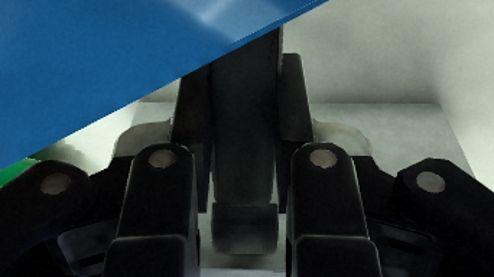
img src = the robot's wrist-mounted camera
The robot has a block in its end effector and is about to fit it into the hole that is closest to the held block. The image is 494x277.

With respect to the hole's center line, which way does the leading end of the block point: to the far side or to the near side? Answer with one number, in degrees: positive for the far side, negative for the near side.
+11
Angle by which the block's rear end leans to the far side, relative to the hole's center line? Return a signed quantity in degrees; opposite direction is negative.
-11
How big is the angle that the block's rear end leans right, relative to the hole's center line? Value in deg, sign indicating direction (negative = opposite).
0
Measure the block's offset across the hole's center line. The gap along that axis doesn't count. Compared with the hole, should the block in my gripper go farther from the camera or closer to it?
It should go closer to the camera.
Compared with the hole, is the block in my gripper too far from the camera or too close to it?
It's too far from the camera.
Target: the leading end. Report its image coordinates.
(242, 182)
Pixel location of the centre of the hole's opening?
(244, 226)
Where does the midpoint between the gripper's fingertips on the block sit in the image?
(242, 82)
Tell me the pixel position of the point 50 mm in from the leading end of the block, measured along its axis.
(241, 57)
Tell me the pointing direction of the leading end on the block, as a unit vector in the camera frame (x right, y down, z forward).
[0.01, 0.66, 0.75]
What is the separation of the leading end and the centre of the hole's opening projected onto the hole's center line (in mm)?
13.5 mm
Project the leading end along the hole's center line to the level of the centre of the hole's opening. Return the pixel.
(242, 213)
